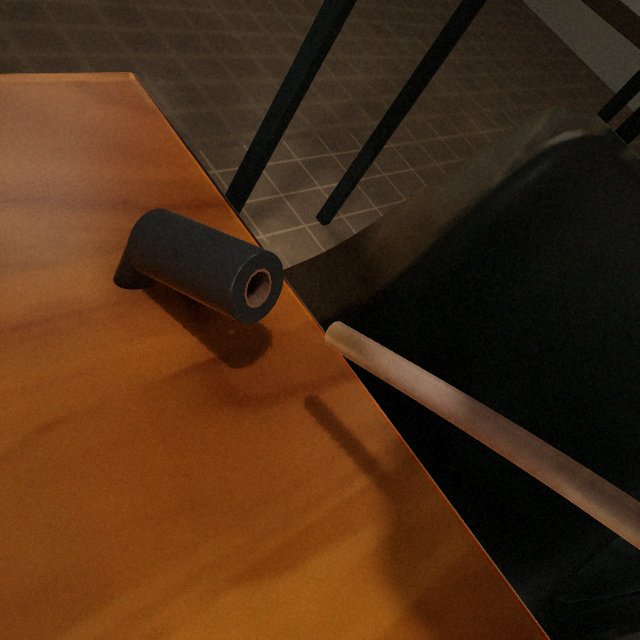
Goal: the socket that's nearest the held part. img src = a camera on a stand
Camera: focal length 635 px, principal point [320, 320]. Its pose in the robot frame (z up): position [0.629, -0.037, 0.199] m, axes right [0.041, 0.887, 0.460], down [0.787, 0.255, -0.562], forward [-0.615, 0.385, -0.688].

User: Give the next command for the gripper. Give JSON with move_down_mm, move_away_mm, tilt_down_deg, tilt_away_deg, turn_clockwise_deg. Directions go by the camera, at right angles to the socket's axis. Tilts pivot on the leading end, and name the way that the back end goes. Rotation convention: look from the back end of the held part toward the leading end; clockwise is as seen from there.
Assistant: {"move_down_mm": -3.1, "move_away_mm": -5.2, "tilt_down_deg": -4, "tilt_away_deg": 7, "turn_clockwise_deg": 0}

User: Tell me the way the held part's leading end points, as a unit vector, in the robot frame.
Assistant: [-0.71, -0.46, -0.53]

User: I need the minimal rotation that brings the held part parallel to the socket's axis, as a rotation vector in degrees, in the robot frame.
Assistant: [-4, -2, 7]
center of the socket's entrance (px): [258, 288]
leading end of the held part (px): [333, 333]
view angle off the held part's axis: 53°
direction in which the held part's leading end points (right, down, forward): [-0.68, -0.38, 0.63]
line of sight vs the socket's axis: 52°
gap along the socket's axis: 30.9 mm
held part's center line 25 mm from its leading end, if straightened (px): [398, 364]
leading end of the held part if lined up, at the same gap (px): [329, 321]
